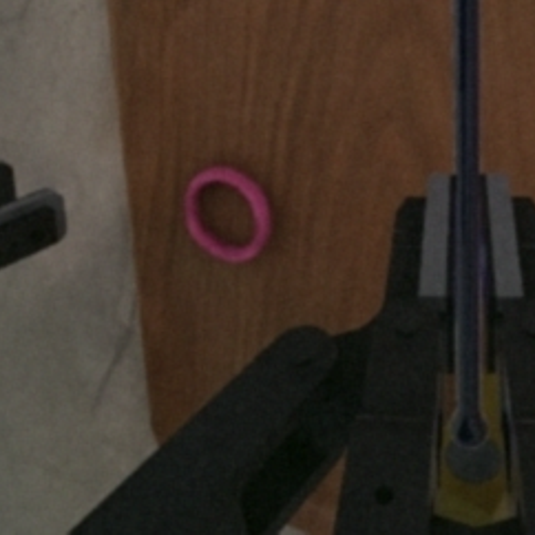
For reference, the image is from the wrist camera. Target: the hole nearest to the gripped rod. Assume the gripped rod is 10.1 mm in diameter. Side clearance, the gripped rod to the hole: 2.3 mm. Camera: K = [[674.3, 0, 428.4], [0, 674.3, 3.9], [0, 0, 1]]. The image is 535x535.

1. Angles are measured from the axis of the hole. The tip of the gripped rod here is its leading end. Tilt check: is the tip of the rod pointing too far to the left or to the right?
right
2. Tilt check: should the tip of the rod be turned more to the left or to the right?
left
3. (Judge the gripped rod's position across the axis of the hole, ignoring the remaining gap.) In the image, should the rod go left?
No
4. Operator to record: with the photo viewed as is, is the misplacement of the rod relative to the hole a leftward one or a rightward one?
Leftward
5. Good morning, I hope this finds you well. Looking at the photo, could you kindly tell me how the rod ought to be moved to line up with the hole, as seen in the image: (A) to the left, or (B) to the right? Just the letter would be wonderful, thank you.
B
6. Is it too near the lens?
Yes
